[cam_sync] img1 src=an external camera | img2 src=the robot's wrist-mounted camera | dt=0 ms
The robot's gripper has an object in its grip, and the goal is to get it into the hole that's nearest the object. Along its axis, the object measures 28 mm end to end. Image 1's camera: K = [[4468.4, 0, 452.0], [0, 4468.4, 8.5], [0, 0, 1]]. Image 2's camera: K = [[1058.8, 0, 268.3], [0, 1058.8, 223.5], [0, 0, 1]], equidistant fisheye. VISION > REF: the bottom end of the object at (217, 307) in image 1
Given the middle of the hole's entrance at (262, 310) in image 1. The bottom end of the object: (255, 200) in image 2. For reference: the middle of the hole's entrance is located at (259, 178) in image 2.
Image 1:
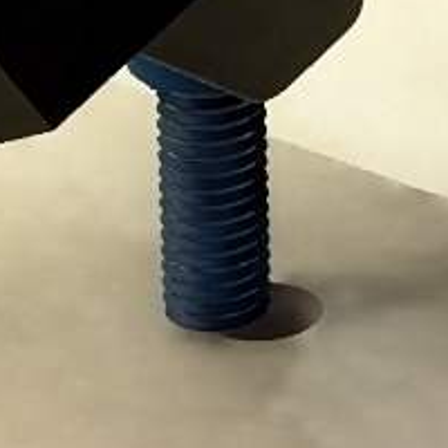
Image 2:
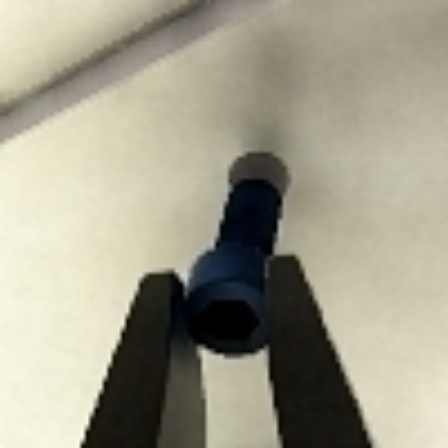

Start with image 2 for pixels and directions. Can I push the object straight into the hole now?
Not yet. Shift the object 0.0034 m toward the viewer. Then push it straight in.
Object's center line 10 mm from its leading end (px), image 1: (213, 187)
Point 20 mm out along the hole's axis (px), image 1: (249, 70)
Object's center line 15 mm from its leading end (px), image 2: (242, 259)
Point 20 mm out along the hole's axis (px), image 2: (243, 261)
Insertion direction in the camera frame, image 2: [0.10, -0.57, 0.82]
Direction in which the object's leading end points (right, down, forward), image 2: [0.10, -0.54, 0.83]
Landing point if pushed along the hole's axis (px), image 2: (255, 197)
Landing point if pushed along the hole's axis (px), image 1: (217, 315)
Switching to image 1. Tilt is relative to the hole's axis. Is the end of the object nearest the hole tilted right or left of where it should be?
left
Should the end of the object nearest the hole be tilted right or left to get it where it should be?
right
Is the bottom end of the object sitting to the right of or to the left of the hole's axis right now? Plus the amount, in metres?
0.0034 m left
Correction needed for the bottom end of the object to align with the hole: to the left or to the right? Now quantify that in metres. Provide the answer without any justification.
0.0034 m right
